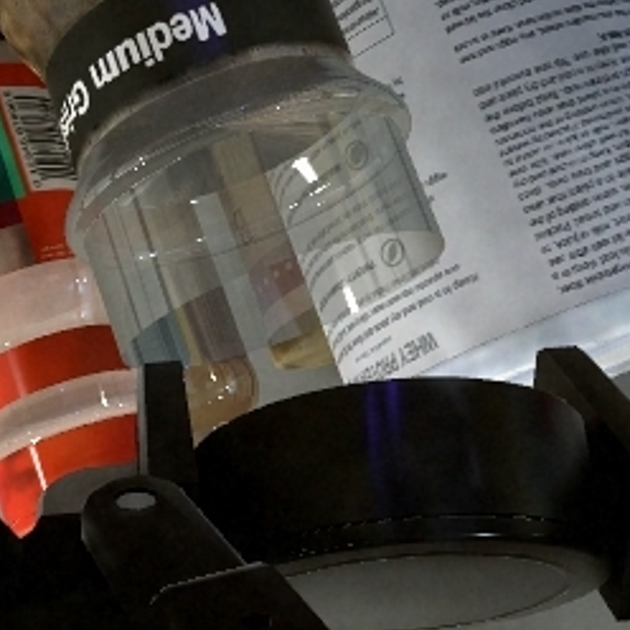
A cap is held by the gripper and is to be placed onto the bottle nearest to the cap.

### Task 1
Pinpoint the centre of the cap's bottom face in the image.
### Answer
[380, 456]
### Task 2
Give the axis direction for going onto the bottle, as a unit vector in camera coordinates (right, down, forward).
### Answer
[-0.32, -0.92, 0.21]
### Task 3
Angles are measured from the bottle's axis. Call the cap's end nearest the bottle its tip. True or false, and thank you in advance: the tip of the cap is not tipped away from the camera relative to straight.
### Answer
False
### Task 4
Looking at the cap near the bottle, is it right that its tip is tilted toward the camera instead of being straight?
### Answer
No
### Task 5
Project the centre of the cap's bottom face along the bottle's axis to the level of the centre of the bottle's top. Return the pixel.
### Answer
[276, 179]
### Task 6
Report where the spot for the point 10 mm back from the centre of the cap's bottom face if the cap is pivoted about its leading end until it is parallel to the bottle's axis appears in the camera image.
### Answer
[407, 527]
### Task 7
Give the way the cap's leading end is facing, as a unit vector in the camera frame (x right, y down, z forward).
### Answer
[-0.04, -0.90, 0.43]
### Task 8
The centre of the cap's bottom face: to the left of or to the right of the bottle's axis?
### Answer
right
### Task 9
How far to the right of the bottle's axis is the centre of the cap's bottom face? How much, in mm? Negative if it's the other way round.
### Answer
+5.4
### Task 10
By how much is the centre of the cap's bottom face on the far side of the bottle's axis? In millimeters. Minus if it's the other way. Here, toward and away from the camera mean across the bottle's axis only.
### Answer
-1.9
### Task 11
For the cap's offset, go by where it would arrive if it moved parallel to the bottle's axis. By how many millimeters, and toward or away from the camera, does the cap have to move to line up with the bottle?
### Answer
1.9 mm away from the camera.
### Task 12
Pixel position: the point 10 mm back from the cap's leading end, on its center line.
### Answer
[390, 528]
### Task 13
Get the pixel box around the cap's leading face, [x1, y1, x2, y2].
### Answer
[187, 375, 582, 515]
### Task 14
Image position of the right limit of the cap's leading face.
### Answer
[583, 429]
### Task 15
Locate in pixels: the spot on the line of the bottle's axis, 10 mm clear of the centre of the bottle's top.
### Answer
[265, 260]
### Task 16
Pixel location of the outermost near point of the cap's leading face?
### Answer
[370, 379]
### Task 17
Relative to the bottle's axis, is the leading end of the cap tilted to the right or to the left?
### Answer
right
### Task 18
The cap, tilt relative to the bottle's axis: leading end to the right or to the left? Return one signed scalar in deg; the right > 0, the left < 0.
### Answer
+12.7
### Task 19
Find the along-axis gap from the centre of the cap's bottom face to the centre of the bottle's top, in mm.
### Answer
41.6 mm
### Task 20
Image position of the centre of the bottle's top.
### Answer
[242, 197]
